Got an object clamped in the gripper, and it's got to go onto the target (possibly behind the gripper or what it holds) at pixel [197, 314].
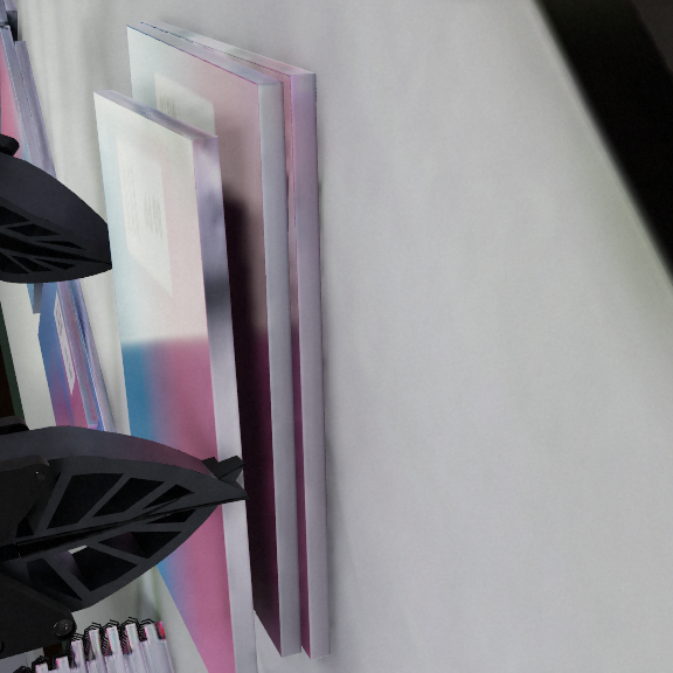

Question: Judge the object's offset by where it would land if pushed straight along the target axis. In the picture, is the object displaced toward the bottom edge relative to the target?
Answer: Yes

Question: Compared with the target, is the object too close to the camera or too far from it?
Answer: Too close

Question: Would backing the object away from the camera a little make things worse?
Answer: No
